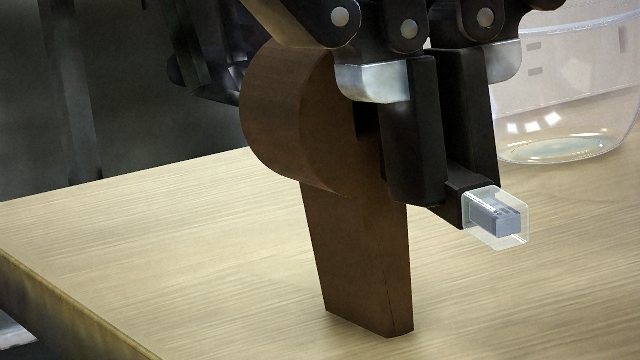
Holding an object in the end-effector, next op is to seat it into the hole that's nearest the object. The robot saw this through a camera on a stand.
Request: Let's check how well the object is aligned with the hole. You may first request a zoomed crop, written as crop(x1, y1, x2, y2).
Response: crop(280, 30, 480, 230)
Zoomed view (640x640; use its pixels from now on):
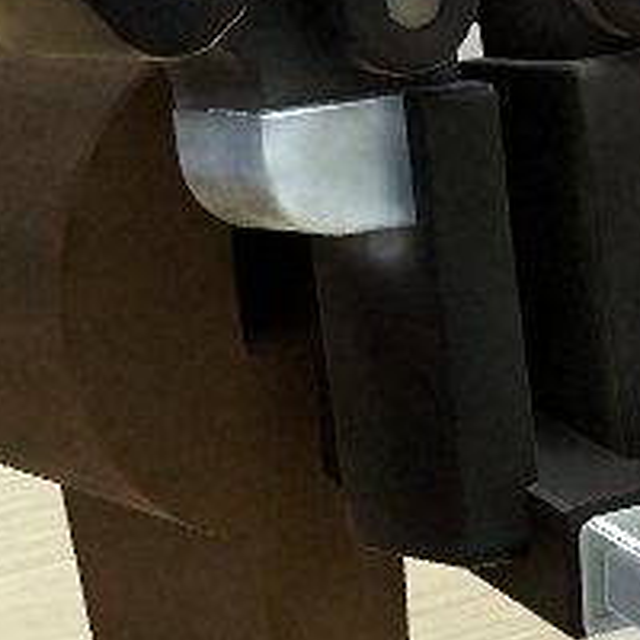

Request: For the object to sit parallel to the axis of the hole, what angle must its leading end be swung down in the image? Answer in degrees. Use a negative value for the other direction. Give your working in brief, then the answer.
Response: Leading end at [371, 401]
30 mm back along its center line: [544, 508]
If it were straight, that would be at [555, 449]
The difference has a component of 60.4 px down in the image
At about 12.57 px/mm, that's 60.4 / 12.57 = 4.8 mm
Its rear end leans asin(4.8 / 30) = 9° that way, so its leading end points up in the image
Answer: 9

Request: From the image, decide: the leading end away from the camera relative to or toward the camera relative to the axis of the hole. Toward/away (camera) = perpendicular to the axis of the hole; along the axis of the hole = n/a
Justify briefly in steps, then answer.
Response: Leading end at [371, 401], hole at [298, 276]
Gap along the axis ≈ 5.2 mm
Pushed straight in, it lands at [341, 393]
Its miss has a component of 69.8 px away from the camera
Scale that way ≈ 10.23 px/mm
Offset = 69.8 / 10.23 = 6.8 mm
Answer: Away

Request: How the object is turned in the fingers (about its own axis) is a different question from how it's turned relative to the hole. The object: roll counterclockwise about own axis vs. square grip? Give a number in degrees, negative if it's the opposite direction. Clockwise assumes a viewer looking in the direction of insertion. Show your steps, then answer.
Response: Across its leading end, its midline runs from [366, 339] to [375, 462]
Square in the fingers, that would run from [369, 339] to [372, 462]
So it's rolled about 2° counterclockwise
Answer: 2
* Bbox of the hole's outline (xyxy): [227, 194, 367, 359]
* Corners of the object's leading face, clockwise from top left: [308, 353], [424, 326], [432, 448], [317, 476]
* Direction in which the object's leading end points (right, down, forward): [-0.42, -0.30, 0.86]
